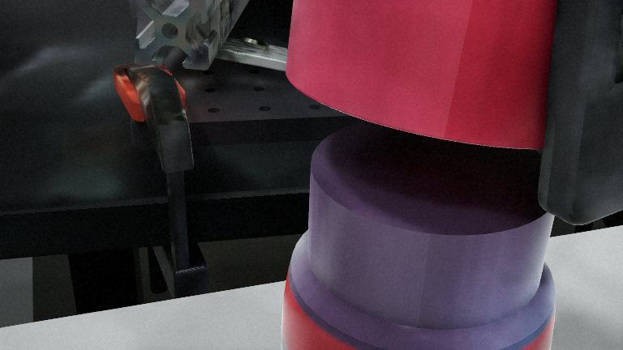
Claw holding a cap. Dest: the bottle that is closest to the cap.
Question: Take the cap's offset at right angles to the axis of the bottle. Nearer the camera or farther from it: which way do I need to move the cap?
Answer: Nearer the camera.
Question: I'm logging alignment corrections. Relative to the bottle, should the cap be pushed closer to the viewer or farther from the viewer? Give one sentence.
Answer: It should be pushed closer to the viewer.
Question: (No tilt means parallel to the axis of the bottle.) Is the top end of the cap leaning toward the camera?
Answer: No
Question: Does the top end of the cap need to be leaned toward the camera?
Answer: Yes
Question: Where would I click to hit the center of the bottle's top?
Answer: (433, 166)
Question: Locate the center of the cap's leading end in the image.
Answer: (442, 94)
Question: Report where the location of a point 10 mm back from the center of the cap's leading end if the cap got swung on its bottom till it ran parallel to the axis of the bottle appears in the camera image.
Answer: (450, 35)
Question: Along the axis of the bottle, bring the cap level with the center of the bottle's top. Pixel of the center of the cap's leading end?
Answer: (433, 163)
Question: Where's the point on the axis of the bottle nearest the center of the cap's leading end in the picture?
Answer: (442, 97)
